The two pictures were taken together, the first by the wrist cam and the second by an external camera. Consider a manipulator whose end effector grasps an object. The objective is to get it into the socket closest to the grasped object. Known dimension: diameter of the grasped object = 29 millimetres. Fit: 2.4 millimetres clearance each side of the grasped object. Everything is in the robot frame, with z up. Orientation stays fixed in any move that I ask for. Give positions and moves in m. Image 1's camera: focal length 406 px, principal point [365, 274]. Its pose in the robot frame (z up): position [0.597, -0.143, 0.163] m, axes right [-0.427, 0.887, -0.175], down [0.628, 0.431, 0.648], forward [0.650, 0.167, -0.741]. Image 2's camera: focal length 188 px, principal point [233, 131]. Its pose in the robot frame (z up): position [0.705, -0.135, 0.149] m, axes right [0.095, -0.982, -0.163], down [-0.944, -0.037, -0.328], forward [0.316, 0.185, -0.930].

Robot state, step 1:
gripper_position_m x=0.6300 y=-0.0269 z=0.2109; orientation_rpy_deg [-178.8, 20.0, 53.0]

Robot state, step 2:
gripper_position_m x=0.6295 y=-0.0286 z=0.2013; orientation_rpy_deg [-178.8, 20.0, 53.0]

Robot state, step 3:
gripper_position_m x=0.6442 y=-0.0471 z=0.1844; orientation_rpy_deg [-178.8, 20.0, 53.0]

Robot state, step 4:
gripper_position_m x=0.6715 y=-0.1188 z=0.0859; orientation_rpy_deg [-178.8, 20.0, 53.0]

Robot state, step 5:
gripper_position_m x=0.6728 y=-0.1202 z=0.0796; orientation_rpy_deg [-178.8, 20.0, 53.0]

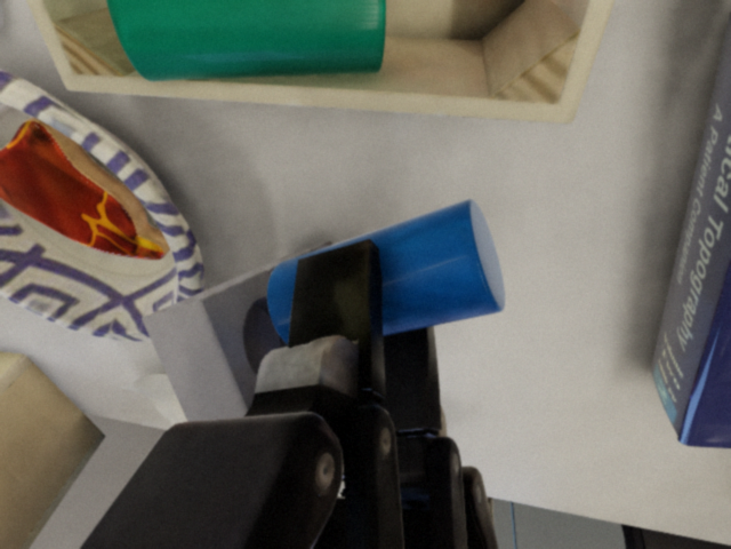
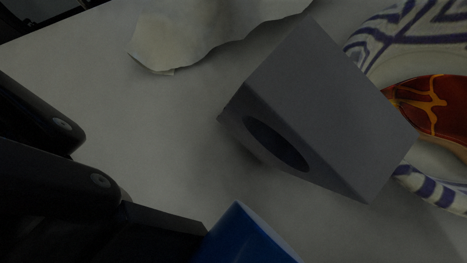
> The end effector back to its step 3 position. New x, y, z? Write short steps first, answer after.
Now at x=0.6728 y=-0.1202 z=0.0796
Move by x=-0.0286 y=0.0731 z=0.1048
x: 0.6728 - 0.0286 = 0.6442
y: -0.1202 + 0.0731 = -0.0471
z: 0.0796 + 0.1048 = 0.1844
Answer: x=0.6442 y=-0.0471 z=0.1844

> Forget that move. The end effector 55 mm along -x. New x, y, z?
x=0.6178 y=-0.1202 z=0.0796
